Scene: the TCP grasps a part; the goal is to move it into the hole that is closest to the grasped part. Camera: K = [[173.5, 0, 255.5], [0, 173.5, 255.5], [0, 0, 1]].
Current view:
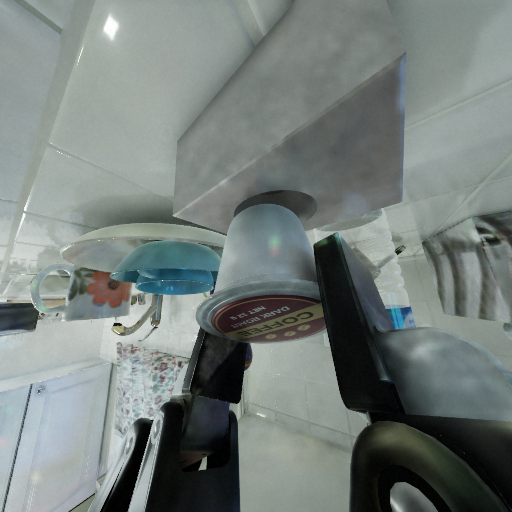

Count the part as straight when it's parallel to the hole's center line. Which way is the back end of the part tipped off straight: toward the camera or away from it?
The back end is tipped toward the camera.

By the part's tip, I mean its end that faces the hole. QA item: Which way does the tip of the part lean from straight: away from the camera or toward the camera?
The tip leans 27° away from the camera.

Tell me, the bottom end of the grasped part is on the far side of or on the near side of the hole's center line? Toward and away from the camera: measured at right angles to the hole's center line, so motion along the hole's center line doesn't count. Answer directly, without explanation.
Far side

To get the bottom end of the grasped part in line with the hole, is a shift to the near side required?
Yes

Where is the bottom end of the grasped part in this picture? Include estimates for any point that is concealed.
(264, 234)

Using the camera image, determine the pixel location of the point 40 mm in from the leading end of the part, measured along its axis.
(270, 308)

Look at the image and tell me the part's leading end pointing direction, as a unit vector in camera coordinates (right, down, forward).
[-0.02, -0.75, 0.66]

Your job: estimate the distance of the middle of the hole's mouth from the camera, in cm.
9.1 cm

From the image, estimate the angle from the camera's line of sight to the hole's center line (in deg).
63°

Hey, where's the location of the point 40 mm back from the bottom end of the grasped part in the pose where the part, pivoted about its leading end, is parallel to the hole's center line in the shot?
(271, 316)

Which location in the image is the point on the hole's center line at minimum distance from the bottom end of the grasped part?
(276, 231)

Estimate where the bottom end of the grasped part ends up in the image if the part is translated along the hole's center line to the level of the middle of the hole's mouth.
(263, 219)

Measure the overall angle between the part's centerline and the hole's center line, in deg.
27°
